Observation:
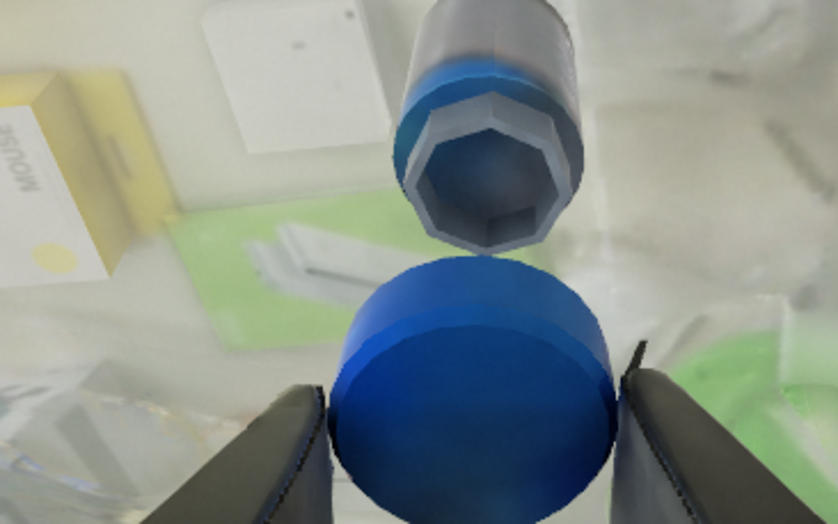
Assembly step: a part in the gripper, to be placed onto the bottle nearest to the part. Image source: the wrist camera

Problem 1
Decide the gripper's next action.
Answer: Swing the part's tail end 9° further from the camera, pivoting on its leading end. Then guide it straight on.
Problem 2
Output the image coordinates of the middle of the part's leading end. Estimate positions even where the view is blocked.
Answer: (476, 370)
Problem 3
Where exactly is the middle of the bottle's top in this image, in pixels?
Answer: (487, 191)
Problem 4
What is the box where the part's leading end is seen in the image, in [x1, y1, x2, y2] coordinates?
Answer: [340, 254, 608, 471]
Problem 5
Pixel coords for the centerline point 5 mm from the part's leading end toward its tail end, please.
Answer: (475, 403)
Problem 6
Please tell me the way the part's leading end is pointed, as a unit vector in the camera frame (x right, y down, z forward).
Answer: [-0.06, -0.51, 0.86]
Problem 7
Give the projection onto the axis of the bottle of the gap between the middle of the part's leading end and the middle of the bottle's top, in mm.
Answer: 32 mm
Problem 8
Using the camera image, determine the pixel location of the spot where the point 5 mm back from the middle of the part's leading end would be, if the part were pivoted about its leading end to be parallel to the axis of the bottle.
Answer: (474, 409)
